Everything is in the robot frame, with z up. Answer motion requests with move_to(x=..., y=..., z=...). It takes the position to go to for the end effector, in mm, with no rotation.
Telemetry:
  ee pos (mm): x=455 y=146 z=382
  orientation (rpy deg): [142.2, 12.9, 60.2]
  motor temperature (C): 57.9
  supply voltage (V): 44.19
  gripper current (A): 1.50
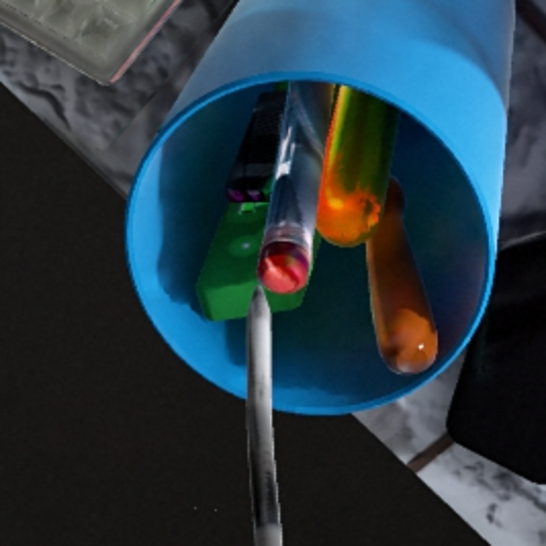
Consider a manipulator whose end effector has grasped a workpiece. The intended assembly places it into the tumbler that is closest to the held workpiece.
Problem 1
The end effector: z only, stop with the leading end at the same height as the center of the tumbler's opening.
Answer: move_to(x=455, y=146, z=368)
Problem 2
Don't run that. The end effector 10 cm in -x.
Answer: move_to(x=355, y=146, z=382)
